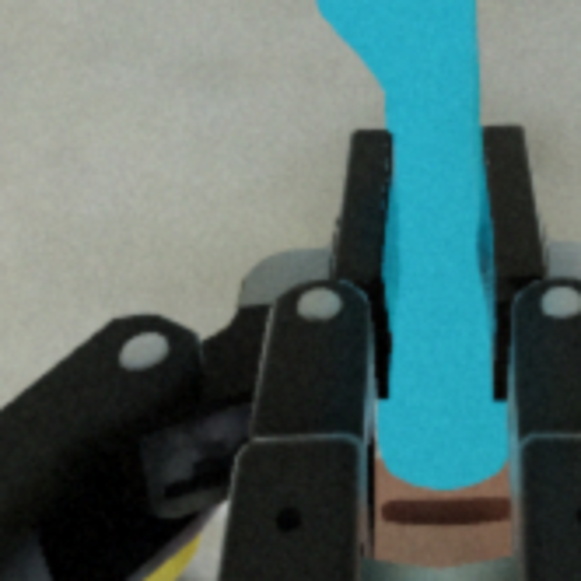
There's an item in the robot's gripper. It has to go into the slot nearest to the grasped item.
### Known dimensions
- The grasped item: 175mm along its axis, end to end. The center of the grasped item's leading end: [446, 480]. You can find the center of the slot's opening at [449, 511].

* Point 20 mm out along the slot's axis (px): [447, 425]

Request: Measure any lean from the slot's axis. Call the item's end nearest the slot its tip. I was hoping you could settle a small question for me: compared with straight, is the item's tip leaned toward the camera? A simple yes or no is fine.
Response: No

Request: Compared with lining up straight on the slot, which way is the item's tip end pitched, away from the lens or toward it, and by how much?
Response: Away from the lens, 14°
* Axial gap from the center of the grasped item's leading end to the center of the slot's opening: 4.7 mm
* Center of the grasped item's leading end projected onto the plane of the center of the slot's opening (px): [446, 500]

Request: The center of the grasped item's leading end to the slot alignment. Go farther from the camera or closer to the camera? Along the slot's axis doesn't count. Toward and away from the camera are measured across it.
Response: Closer

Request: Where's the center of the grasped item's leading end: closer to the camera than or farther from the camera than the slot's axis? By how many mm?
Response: Farther, 3.1 mm
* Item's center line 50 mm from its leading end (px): [439, 294]
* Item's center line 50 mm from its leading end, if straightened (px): [439, 253]

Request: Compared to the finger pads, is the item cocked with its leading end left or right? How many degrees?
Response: Right, 1°

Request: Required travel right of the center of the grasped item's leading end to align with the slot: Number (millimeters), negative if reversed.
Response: 0.6
